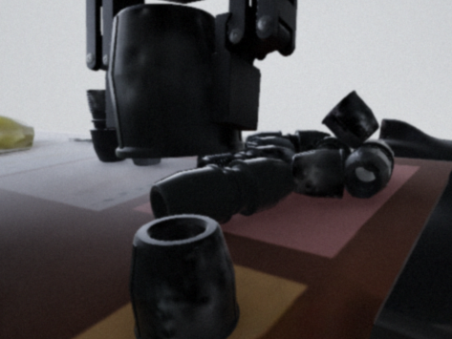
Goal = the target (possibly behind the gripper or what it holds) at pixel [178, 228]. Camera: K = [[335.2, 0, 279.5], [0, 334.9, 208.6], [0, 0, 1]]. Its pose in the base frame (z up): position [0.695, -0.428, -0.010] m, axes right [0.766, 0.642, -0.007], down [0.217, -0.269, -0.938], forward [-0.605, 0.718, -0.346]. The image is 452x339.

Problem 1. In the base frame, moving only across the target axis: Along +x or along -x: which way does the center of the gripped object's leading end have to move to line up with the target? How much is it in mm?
4.2 mm -x
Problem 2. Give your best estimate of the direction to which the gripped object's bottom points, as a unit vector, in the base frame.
[0.09, -0.05, -0.99]
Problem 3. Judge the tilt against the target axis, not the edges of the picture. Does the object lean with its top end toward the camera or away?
away
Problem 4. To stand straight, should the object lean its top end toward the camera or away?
toward
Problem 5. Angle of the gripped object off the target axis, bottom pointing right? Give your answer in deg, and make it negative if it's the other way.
0
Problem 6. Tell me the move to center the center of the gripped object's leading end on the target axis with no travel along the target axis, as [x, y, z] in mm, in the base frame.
[-4.2, -3.8, 0.0]
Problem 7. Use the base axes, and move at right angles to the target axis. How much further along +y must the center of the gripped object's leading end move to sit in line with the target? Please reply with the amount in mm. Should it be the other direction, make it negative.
-3.8
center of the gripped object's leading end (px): [183, 152]
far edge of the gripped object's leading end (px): [182, 148]
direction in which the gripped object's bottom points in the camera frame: [0.04, 0.97, 0.25]
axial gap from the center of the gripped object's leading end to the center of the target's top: 31.7 mm
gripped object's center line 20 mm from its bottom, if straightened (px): [177, 97]
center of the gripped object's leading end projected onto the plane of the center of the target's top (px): [191, 228]
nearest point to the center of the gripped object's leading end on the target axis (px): [168, 152]
